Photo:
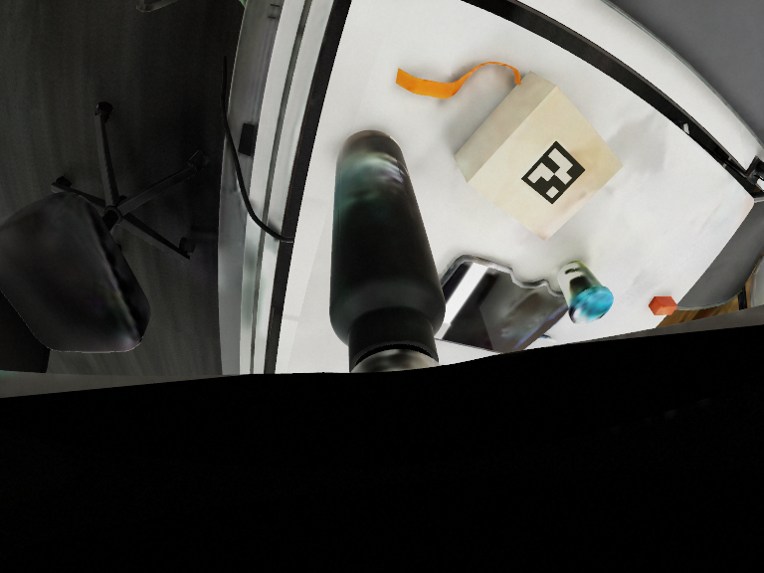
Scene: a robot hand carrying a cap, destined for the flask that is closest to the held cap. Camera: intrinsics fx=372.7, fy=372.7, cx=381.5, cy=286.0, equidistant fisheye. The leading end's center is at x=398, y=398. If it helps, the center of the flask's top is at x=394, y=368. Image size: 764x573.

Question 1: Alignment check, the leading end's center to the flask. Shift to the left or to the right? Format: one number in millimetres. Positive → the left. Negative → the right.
+0.4

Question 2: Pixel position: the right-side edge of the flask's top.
x=439, y=362

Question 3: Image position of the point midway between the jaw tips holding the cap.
x=398, y=388

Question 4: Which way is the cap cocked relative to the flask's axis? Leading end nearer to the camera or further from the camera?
further

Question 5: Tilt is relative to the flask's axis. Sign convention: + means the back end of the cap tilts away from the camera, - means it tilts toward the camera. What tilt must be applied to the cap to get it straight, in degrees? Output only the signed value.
+29

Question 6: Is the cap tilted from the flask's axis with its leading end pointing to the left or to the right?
right

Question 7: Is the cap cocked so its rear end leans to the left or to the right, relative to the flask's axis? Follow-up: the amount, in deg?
left, 3°

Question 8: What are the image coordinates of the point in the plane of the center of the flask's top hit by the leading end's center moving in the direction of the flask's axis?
x=395, y=368

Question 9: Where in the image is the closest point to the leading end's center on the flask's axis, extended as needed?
x=397, y=398

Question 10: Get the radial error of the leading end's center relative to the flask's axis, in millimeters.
0.5 mm
